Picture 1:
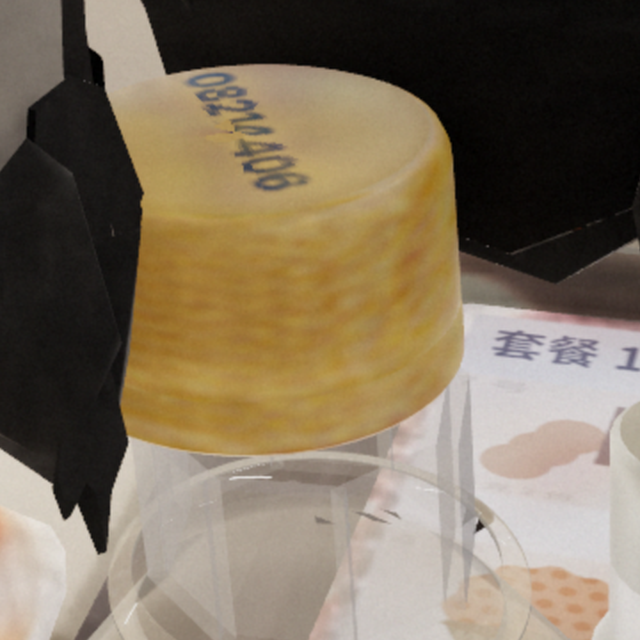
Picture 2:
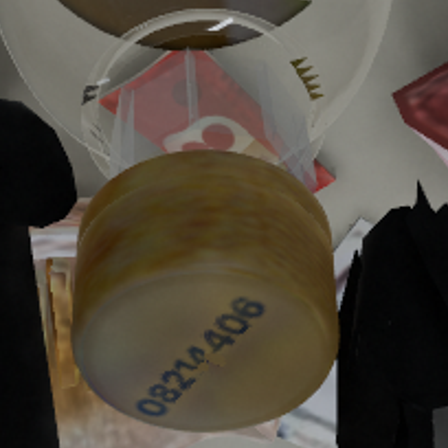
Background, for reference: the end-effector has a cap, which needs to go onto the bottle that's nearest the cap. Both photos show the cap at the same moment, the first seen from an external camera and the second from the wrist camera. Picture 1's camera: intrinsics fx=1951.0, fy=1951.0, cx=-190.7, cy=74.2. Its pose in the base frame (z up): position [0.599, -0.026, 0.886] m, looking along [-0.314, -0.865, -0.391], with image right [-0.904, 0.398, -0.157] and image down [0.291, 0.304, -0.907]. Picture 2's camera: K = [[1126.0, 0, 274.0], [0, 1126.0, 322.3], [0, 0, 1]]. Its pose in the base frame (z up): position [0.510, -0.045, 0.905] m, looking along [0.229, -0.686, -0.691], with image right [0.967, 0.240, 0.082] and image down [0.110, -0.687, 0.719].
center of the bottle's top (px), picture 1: (299, 398)
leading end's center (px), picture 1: (253, 349)
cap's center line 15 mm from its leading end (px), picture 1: (237, 161)
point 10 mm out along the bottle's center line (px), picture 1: (290, 275)
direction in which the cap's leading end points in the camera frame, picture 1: [0.15, 0.93, 0.35]
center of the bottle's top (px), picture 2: (213, 202)
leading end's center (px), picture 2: (205, 245)
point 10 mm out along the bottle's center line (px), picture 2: (217, 263)
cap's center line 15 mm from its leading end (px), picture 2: (206, 343)
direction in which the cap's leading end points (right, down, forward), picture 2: [-0.04, -0.74, 0.67]
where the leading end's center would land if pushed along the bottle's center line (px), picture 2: (205, 236)
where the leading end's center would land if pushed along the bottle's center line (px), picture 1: (254, 366)
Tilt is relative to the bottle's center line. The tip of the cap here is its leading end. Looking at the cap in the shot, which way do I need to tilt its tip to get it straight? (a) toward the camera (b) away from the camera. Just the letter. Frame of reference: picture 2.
b
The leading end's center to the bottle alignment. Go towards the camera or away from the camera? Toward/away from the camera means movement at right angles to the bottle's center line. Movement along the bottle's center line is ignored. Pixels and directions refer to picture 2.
towards
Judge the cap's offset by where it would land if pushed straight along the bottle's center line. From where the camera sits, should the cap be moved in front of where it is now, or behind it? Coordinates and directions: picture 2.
in front
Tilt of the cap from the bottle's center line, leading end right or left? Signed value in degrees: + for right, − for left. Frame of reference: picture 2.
2.1
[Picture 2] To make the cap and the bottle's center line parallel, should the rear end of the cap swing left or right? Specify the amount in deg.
right, 2.1 degrees
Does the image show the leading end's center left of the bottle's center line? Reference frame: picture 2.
yes
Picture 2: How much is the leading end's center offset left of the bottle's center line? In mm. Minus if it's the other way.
1.2
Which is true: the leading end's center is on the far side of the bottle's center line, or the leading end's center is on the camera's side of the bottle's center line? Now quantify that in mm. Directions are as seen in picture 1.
far side, 4.2 mm
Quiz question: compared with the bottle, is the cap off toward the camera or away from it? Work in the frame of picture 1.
Away from it
